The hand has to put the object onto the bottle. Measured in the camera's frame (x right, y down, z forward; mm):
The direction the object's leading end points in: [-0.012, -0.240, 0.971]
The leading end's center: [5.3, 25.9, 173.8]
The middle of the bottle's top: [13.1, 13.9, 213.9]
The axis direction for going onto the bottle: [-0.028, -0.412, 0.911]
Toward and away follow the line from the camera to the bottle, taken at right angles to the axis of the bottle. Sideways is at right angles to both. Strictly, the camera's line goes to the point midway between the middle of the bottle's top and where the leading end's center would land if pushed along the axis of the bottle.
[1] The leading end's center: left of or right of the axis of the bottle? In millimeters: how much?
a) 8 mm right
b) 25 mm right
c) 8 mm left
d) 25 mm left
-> c
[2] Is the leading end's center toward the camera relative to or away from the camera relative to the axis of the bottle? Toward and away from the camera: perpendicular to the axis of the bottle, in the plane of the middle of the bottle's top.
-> Toward
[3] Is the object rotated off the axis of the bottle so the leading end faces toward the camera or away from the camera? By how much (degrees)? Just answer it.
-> Away, 10°
